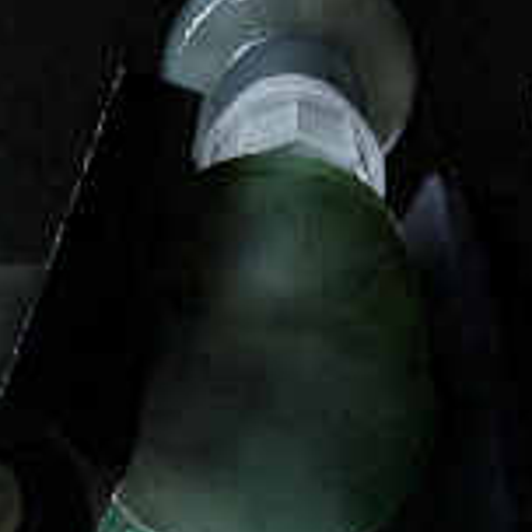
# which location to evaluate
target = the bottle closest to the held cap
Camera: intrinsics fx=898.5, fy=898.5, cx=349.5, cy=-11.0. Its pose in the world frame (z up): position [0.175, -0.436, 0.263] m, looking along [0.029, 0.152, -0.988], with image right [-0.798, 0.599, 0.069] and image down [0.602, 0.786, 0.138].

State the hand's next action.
Tilt the held cap's back end 13° toward the viewer, pivoting on its leading end. Move the held cap 2 mm to the right and 3 mm away from the viewer. Then slide it straight on.

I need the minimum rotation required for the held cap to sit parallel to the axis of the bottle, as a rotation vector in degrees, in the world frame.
[10, -8, 0]

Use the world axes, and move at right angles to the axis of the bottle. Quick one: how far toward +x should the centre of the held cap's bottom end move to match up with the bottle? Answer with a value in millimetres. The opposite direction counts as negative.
1

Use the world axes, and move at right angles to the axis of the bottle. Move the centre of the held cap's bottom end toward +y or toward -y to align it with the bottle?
+y

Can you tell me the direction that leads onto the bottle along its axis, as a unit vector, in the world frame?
[0.00, 0.00, -1.00]

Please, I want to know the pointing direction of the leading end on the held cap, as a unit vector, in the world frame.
[-0.14, -0.17, -0.97]

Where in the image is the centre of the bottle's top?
[292, 213]

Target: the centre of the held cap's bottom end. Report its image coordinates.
[272, 268]

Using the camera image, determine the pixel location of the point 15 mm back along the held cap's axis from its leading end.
[267, 395]

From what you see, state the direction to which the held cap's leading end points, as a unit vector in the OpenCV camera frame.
[-0.05, -0.36, 0.93]

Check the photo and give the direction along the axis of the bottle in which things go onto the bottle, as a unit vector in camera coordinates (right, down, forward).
[-0.07, -0.14, 0.99]

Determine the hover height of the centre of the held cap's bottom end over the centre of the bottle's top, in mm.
22

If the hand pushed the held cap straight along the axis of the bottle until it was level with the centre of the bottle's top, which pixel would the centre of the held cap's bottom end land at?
[275, 184]
